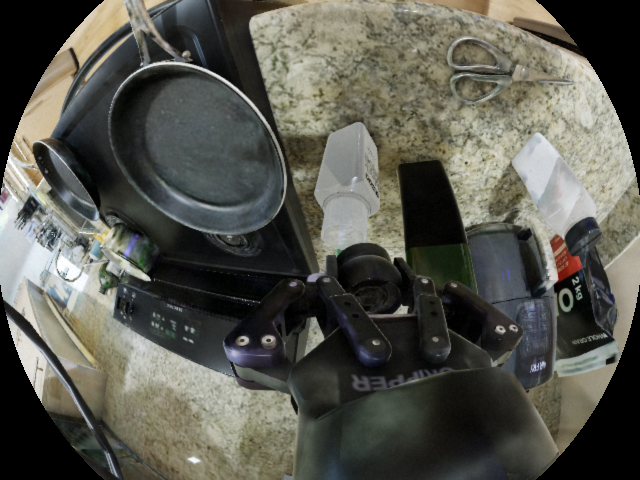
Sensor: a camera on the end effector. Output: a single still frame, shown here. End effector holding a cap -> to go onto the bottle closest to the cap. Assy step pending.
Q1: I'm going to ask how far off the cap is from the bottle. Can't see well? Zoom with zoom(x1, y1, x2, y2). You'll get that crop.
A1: zoom(300, 200, 460, 360)
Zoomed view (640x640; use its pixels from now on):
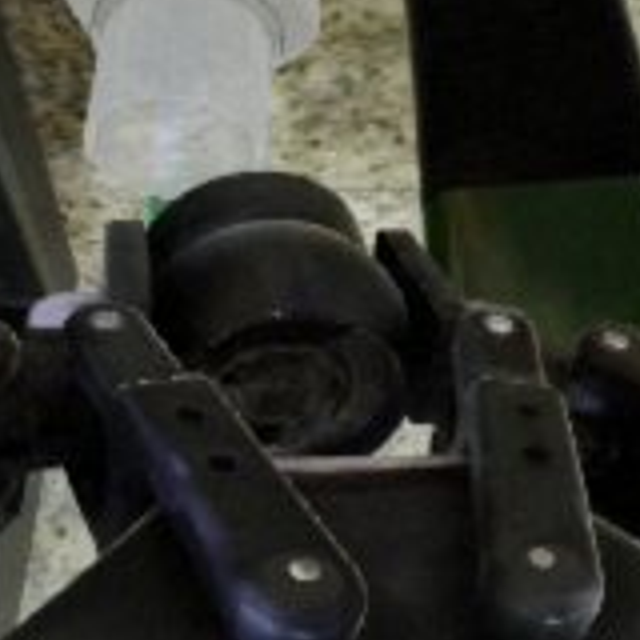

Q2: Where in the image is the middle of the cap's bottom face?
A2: [249, 267]

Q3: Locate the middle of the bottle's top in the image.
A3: [173, 151]

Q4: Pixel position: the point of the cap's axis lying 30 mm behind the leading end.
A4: [272, 375]

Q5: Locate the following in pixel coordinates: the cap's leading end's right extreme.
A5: [361, 264]

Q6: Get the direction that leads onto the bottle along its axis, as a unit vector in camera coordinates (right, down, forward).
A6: [0.15, -0.82, 0.55]

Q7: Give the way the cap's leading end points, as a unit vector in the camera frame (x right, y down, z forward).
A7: [0.01, -0.54, 0.84]

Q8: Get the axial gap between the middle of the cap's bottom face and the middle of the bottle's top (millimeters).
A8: 29.2 mm

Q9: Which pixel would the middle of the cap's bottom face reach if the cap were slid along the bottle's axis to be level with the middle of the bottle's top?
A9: [256, 149]

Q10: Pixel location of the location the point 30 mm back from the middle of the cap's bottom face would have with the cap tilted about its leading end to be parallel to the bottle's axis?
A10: [238, 408]

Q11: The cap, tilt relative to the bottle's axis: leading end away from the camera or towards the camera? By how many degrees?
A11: Away, 22.9 degrees

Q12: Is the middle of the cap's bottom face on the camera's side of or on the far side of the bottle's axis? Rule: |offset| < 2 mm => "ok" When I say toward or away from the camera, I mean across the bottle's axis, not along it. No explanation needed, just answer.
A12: Camera's side

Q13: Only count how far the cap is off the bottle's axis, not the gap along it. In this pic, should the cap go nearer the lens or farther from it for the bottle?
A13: Farther

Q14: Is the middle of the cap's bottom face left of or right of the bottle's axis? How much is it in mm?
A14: Right, 18.2 mm

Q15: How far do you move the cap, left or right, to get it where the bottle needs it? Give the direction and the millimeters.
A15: 18.2 mm left

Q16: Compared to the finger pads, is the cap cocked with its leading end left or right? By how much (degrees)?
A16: Left, 1.5 degrees

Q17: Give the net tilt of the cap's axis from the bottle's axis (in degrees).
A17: 24.6 degrees
